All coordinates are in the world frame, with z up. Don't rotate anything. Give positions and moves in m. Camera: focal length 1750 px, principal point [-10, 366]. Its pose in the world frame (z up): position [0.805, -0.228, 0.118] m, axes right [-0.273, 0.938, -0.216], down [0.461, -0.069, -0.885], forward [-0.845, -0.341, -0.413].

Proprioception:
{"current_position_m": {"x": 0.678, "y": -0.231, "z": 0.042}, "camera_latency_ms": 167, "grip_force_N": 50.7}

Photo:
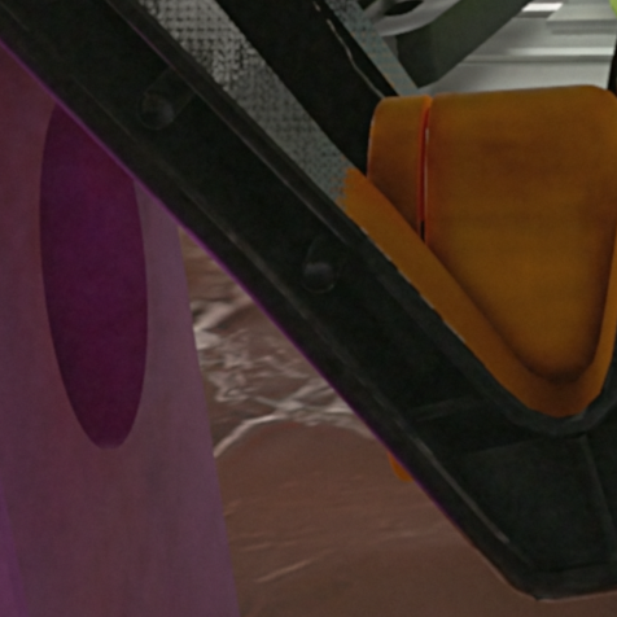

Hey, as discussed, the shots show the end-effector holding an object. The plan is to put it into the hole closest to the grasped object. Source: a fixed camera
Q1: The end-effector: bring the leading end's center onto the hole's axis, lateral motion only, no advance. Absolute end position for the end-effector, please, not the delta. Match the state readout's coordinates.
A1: {"x": 0.674, "y": -0.231, "z": 0.045}

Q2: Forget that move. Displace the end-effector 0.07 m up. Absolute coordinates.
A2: {"x": 0.678, "y": -0.231, "z": 0.112}

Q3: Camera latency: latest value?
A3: 167 ms
